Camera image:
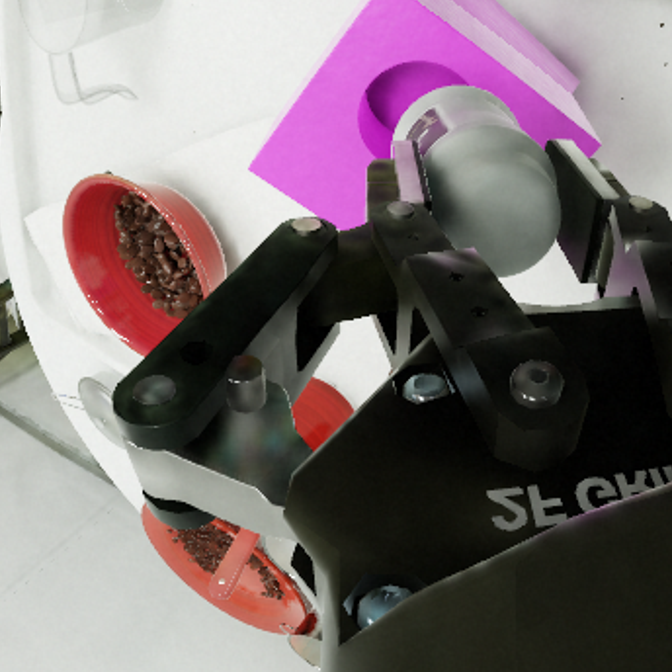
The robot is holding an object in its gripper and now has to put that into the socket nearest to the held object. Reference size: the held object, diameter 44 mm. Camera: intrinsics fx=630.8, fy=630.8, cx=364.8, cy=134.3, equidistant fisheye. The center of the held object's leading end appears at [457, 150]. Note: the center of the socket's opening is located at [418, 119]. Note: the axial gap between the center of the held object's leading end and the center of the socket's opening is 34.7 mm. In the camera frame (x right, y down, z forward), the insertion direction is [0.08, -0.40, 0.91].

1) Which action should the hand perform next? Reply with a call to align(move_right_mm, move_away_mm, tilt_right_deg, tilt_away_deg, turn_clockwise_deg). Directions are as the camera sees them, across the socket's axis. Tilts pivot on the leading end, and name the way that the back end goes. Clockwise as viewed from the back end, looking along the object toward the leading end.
align(-13.1, 2.6, -7, 11, 0)
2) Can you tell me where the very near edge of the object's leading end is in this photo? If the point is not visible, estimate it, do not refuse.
[453, 84]
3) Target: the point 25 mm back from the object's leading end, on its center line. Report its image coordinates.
[470, 171]
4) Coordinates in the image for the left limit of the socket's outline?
[357, 122]
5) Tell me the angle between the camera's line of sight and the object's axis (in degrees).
17
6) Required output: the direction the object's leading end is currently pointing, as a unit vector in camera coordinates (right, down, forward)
[-0.01, -0.22, 0.98]
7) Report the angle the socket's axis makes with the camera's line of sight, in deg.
22
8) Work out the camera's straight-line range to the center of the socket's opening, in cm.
24.2 cm
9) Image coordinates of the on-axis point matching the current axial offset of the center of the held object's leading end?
[418, 159]
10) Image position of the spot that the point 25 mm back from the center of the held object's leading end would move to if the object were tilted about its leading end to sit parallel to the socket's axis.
[461, 186]
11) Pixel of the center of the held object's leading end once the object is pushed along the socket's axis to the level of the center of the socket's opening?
[452, 112]
